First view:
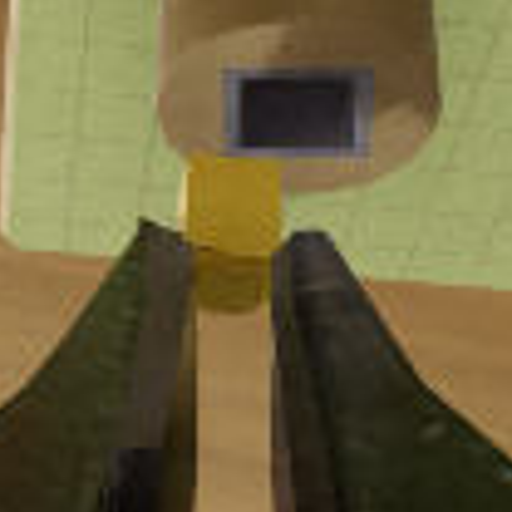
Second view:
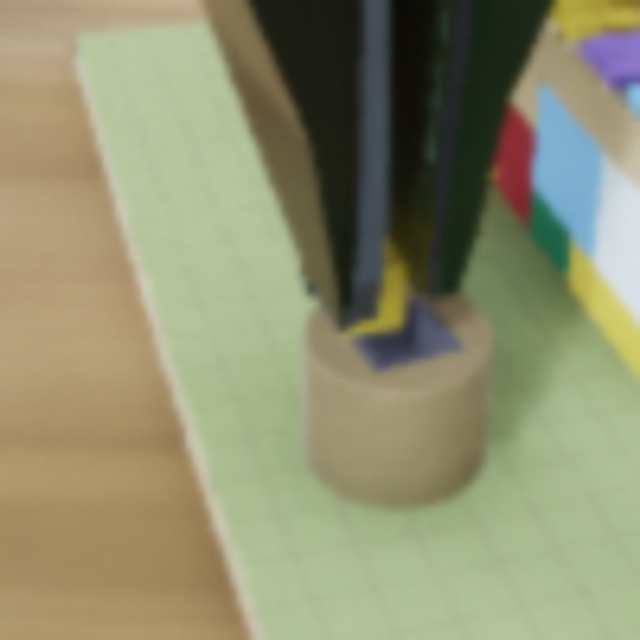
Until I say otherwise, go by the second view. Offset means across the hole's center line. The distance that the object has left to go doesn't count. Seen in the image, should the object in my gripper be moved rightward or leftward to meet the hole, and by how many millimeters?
Rightward, 4 mm
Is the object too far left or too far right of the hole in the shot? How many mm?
Left, 4 mm
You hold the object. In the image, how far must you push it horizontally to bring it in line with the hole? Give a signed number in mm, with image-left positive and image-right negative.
-4 mm
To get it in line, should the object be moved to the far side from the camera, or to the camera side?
To the far side from the camera, 5 mm.
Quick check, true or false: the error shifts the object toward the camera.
True
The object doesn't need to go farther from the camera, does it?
Yes, it does.
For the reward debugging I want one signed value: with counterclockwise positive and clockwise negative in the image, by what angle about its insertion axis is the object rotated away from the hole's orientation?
-9°
